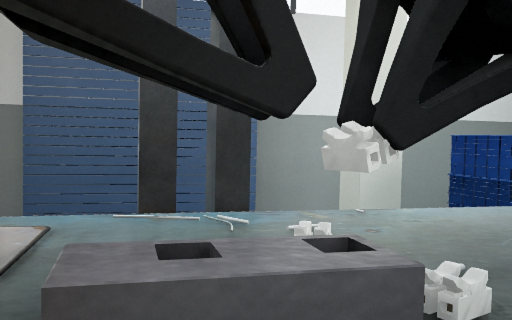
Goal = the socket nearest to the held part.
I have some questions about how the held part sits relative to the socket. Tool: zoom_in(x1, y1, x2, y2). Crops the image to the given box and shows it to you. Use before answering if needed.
zoom_in(220, 60, 450, 290)
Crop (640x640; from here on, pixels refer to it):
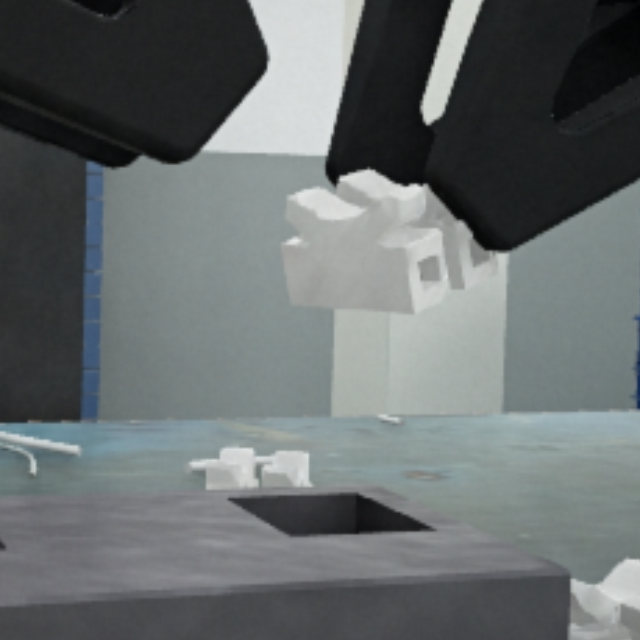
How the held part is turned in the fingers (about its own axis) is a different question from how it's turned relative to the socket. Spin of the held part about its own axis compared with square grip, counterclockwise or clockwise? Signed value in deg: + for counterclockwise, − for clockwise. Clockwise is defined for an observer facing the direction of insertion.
15
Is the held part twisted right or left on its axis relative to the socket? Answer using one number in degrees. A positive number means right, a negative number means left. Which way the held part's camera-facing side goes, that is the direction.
24
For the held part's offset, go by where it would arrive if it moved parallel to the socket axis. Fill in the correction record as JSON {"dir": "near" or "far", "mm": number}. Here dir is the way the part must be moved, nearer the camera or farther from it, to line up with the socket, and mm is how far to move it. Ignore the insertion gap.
{"dir": "near", "mm": 4.8}
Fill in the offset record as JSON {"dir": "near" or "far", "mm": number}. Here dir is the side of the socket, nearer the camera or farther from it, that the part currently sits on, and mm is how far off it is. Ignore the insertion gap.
{"dir": "far", "mm": 4.8}
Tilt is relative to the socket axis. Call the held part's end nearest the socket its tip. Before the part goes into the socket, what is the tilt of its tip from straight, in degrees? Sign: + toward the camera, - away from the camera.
-11°
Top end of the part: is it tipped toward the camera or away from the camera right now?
toward
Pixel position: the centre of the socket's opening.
(326, 513)
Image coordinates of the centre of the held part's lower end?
(394, 290)
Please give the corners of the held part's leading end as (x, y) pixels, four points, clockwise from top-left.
(290, 307), (376, 269), (501, 274), (415, 315)
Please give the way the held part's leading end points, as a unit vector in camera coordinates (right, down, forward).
[0.20, 0.96, 0.20]
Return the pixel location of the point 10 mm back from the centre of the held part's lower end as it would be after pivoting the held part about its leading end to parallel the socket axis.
(396, 209)
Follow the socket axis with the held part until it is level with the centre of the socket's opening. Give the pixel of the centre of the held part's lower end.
(386, 508)
